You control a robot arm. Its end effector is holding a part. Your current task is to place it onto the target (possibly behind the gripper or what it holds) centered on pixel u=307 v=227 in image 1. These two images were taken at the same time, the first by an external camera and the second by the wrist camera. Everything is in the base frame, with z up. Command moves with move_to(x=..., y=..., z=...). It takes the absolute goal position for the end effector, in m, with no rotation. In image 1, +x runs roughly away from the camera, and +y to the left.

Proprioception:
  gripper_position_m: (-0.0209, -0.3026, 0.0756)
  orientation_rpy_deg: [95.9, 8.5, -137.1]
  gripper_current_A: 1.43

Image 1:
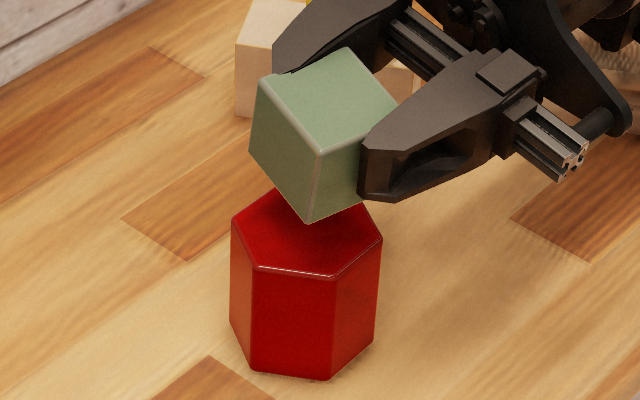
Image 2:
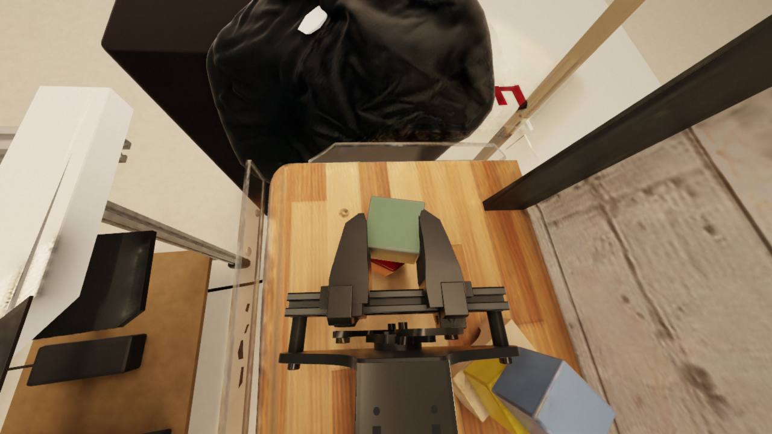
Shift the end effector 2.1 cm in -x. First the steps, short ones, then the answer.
Now at (-0.0209, -0.3026, 0.0756)
Move by (-0.0210, 0.0000, 0.0000)
x: -0.0209 - 0.0210 = -0.0419
y: -0.3026 + 0.0000 = -0.3026
z: 0.0756 + 0.0000 = 0.0756
So: move_to(x=-0.0419, y=-0.3026, z=0.0756)
